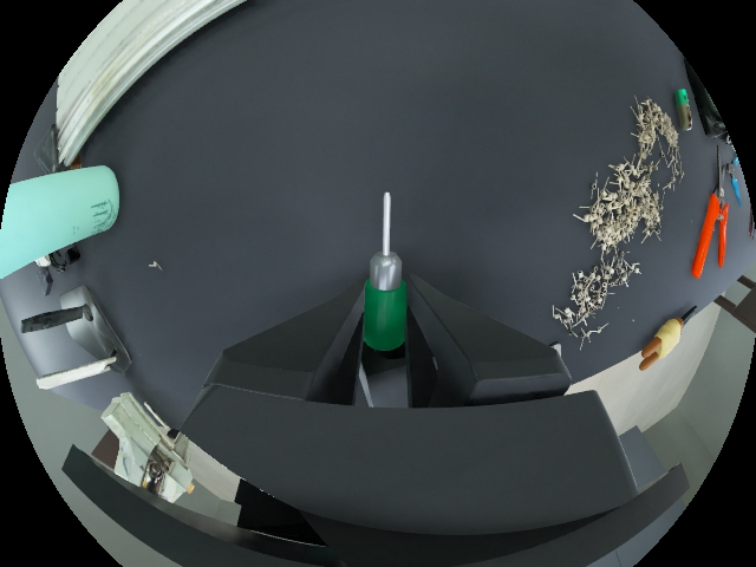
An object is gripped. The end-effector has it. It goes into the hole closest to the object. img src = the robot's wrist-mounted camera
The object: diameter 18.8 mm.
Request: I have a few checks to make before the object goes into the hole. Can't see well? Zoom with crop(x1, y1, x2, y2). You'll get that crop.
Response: crop(280, 160, 530, 410)
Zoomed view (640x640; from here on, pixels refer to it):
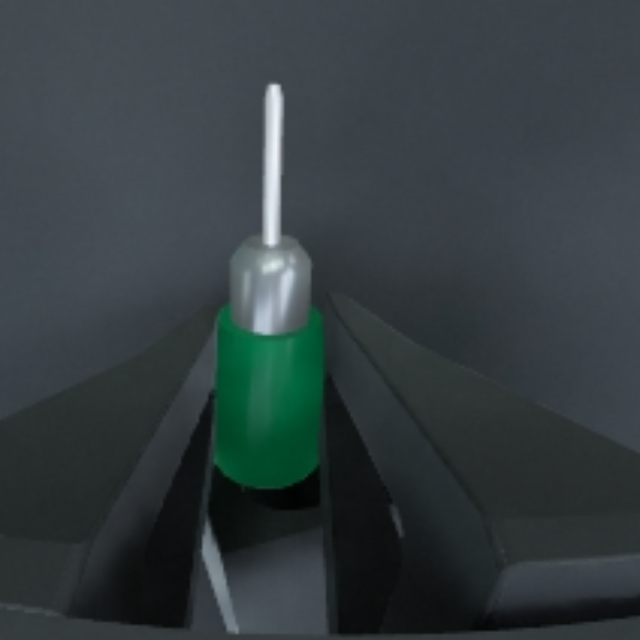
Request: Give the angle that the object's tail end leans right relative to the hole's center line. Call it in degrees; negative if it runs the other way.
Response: 8.2
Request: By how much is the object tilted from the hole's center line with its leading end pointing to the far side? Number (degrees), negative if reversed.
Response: 3.5
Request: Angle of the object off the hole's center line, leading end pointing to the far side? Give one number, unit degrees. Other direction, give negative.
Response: 3.5
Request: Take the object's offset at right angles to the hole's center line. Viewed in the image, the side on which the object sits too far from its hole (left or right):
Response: Left
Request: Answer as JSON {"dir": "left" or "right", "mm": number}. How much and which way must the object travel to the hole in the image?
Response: {"dir": "right", "mm": 5}
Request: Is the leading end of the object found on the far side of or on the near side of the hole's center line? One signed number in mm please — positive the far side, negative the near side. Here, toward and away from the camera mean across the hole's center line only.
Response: 4
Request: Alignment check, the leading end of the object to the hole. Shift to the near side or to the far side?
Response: Near side
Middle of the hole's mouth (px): (297, 473)
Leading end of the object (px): (266, 457)
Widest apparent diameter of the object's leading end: 110 px
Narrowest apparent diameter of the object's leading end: 66 px
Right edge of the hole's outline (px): (354, 464)
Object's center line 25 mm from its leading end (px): (269, 328)
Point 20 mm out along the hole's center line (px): (283, 369)
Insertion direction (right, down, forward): [0.14, 0.92, 0.38]
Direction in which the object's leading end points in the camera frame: [-0.01, 0.90, 0.43]
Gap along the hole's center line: 1 mm
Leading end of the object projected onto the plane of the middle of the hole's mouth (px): (267, 463)
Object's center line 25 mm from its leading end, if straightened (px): (245, 325)
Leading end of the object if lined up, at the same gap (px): (296, 466)
